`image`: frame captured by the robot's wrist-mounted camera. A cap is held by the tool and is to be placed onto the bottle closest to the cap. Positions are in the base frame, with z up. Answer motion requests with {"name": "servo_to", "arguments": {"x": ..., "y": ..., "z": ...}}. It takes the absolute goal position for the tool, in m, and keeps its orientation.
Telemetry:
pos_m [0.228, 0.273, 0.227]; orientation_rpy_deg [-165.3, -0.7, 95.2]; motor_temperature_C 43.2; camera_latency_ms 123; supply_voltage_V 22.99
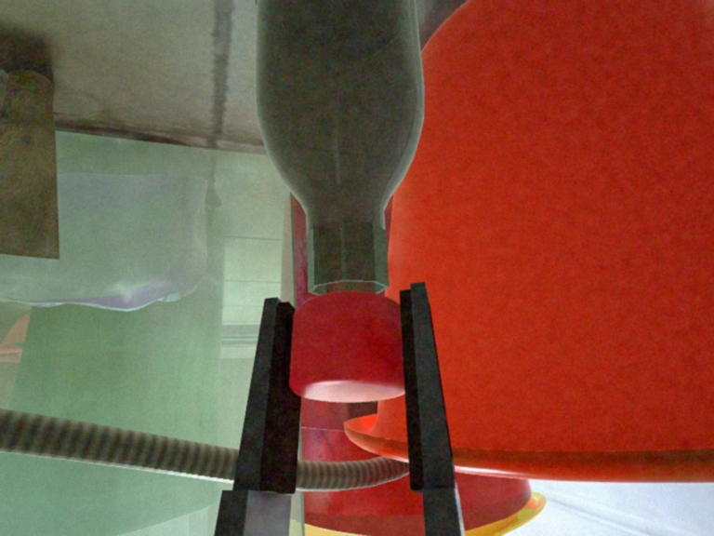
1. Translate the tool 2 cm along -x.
{"name": "servo_to", "arguments": {"x": 0.208, "y": 0.273, "z": 0.227}}
